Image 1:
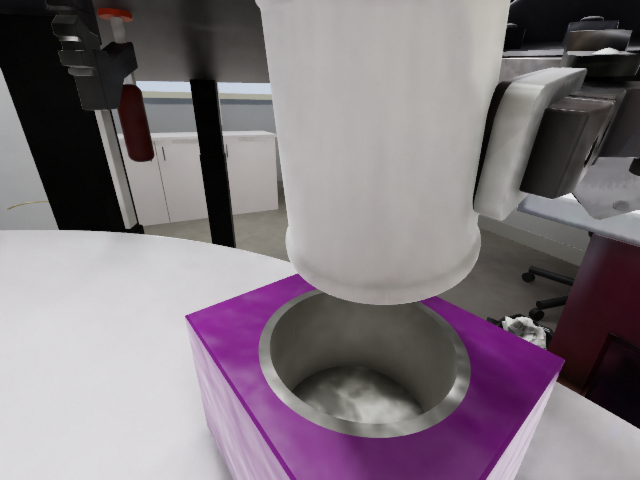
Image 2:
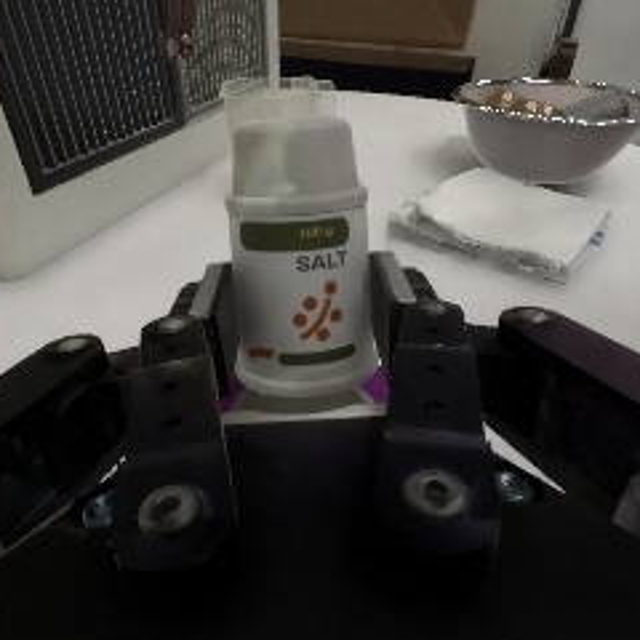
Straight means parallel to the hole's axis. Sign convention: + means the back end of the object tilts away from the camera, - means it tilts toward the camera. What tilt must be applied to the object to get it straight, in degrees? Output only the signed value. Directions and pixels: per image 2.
-15
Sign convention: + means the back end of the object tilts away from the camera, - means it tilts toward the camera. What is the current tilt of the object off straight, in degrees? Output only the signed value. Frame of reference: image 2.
+15
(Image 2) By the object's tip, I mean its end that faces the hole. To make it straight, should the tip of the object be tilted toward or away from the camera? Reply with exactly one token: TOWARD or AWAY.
AWAY
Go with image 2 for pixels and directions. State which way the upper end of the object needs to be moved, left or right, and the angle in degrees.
Right, 5 degrees
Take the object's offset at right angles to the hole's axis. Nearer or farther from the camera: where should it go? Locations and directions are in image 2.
farther
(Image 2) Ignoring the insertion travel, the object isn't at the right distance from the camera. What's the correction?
Move it farther from the camera.
